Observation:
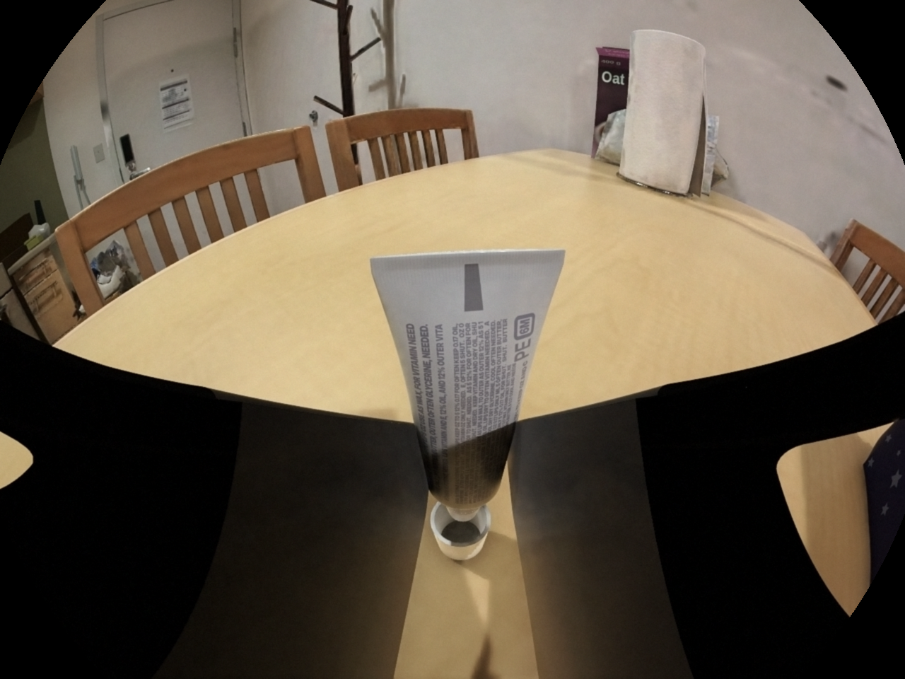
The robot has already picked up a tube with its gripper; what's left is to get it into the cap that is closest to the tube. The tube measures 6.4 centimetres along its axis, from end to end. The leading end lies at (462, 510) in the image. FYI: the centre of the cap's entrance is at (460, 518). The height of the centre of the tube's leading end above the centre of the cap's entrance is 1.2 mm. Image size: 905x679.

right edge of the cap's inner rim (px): (486, 518)
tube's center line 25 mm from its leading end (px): (465, 452)
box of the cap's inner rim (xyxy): [434, 496, 486, 542]
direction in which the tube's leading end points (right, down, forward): [0.00, 0.83, 0.56]
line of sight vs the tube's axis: 27 deg
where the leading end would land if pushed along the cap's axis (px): (462, 512)
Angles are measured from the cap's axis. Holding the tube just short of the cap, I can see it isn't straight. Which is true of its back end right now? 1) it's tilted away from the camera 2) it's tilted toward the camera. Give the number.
1
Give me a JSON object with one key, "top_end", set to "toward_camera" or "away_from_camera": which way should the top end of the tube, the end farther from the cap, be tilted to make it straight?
{"top_end": "toward_camera"}
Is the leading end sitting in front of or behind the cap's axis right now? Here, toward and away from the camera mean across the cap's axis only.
behind
